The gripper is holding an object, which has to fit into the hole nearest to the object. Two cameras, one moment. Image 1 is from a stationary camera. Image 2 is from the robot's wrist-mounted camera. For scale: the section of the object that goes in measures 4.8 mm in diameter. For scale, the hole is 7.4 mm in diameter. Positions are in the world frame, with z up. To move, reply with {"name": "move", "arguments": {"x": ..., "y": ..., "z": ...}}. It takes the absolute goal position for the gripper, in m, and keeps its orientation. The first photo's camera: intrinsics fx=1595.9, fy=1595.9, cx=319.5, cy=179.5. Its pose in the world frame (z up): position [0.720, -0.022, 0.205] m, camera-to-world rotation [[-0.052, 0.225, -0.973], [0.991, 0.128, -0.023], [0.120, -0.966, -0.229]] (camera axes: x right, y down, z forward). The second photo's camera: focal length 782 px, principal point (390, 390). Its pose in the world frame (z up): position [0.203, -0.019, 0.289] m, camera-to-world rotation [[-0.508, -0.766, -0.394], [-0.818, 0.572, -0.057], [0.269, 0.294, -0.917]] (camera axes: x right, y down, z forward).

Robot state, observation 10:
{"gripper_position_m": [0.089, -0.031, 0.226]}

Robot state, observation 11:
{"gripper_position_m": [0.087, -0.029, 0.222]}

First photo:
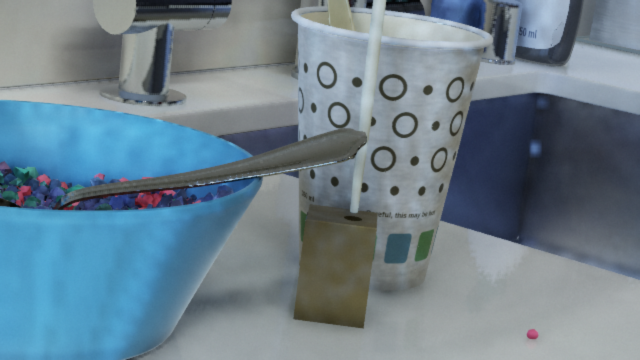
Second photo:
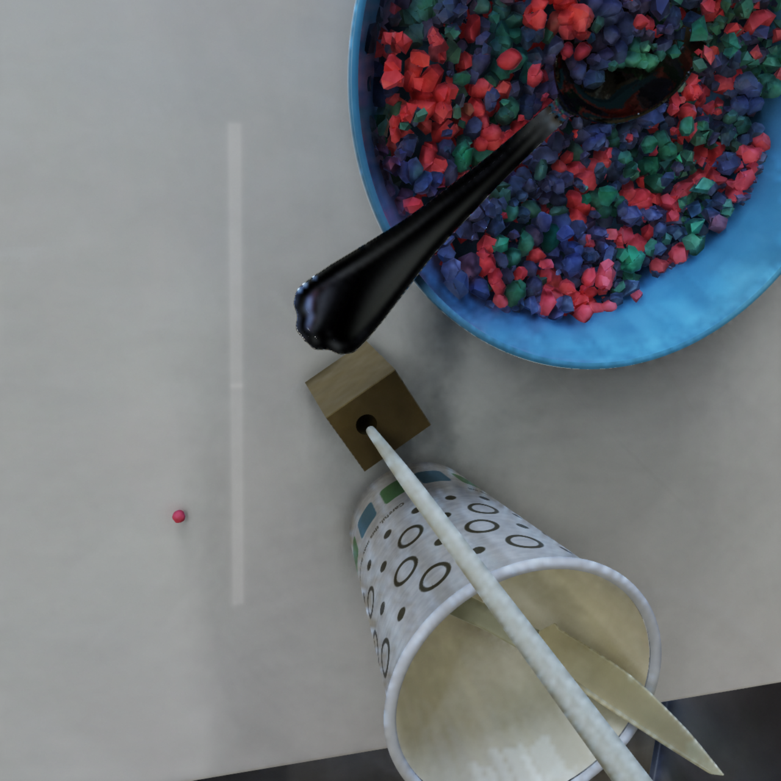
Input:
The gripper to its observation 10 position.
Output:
{"name": "move", "arguments": {"x": 0.089, "y": -0.031, "z": 0.226}}
